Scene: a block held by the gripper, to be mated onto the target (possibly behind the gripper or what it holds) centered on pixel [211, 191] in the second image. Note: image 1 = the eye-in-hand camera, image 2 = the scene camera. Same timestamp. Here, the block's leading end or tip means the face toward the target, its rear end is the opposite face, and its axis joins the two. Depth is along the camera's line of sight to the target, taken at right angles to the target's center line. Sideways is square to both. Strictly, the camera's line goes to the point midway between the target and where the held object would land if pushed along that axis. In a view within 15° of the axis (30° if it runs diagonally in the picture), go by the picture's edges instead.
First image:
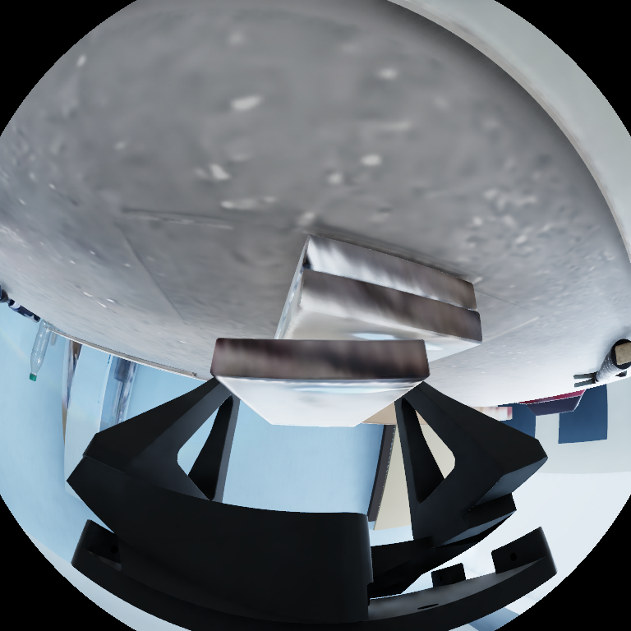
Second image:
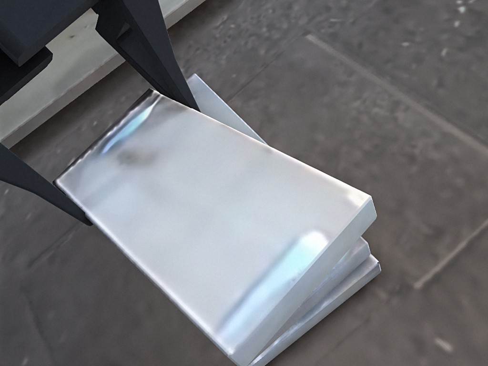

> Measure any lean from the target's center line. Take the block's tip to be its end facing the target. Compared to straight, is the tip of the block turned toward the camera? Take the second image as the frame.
Yes
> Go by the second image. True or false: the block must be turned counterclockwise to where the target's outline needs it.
False
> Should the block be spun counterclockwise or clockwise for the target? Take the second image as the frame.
Clockwise
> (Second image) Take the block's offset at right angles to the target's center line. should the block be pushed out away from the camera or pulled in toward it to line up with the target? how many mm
pushed out away from the camera, 10.4 mm
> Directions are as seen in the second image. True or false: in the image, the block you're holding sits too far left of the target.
True
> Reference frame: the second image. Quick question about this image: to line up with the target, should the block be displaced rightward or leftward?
It should be displaced rightward.
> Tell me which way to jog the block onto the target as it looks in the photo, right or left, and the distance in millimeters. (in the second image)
Right, 10.8 millimeters
